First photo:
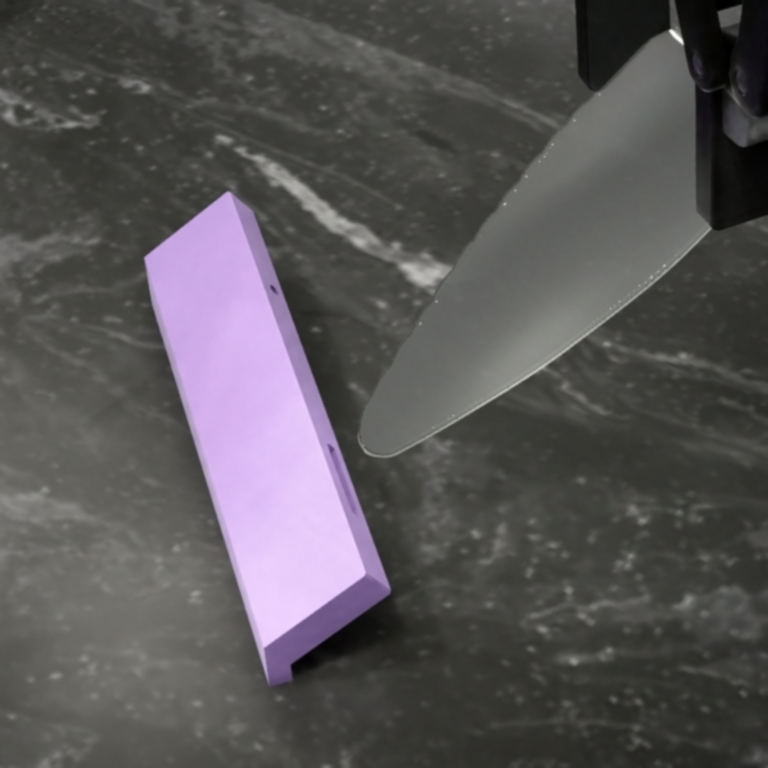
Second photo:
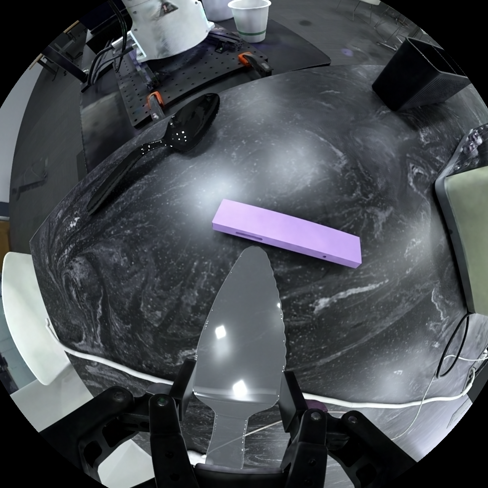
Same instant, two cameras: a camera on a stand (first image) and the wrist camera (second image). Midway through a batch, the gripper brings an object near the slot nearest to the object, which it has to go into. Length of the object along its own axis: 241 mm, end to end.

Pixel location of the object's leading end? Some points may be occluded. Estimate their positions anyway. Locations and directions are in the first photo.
(360, 446)
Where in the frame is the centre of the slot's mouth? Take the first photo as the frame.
(342, 479)
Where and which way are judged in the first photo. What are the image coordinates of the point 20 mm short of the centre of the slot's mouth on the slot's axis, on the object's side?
(408, 431)
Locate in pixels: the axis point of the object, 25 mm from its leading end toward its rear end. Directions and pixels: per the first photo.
(437, 376)
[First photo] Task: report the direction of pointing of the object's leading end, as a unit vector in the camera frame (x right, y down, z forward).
[-0.73, 0.66, 0.18]
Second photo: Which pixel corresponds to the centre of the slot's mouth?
(248, 236)
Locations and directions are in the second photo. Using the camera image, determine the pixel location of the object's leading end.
(255, 245)
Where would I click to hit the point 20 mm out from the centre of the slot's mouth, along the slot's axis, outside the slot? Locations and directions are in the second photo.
(242, 255)
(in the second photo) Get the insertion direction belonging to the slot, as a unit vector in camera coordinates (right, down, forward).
[0.27, -0.80, 0.53]
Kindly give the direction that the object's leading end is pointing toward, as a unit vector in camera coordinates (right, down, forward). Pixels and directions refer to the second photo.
[0.13, -0.83, 0.55]
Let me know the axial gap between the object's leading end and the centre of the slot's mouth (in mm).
6
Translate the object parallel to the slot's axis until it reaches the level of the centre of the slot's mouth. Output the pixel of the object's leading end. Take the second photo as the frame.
(257, 240)
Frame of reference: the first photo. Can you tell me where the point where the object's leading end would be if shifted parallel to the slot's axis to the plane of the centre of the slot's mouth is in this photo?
(341, 461)
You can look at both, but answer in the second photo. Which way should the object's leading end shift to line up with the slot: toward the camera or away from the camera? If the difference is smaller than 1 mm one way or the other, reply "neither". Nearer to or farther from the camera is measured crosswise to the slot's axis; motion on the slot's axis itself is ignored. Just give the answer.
Toward
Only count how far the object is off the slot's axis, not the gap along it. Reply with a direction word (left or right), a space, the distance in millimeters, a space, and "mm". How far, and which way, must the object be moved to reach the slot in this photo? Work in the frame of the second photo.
left 8 mm
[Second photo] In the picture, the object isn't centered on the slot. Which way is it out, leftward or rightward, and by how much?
Rightward, 8 mm
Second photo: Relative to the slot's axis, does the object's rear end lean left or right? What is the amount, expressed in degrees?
8 degrees right
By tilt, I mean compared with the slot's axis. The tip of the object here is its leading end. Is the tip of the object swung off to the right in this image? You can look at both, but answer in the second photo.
No.
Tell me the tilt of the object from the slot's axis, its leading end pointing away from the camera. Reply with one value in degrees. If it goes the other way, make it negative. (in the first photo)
-5
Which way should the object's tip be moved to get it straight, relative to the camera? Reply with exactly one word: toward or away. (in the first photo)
away
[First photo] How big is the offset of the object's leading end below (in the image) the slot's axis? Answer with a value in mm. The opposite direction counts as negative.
-4
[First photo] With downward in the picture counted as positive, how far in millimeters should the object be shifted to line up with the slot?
+4 mm
